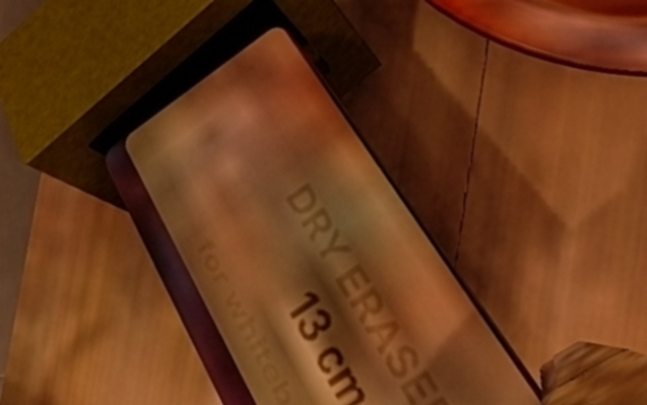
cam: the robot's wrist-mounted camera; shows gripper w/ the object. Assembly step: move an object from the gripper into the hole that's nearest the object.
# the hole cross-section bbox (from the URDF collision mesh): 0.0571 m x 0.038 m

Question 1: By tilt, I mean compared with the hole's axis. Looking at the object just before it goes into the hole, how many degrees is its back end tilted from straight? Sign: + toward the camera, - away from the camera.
-8°

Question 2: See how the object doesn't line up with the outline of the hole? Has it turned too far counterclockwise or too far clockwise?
clockwise
